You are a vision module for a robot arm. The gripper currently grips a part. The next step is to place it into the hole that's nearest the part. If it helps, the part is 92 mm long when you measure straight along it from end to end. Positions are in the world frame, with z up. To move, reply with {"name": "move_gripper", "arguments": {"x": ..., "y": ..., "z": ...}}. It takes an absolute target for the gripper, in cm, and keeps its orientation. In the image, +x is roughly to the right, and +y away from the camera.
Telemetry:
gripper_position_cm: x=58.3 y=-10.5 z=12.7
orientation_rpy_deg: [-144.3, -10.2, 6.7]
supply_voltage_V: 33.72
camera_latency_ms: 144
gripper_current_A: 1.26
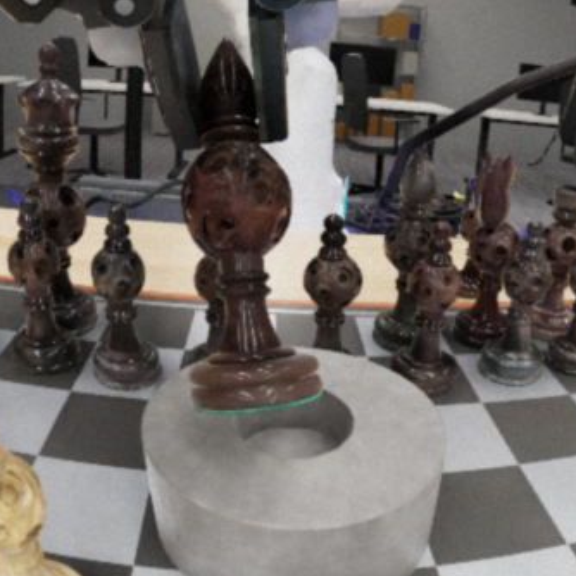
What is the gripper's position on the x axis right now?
58.3 cm

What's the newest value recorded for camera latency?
144 ms

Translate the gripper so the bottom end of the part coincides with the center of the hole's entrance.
{"name": "move_gripper", "arguments": {"x": 59.0, "y": -9.0, "z": 11.3}}
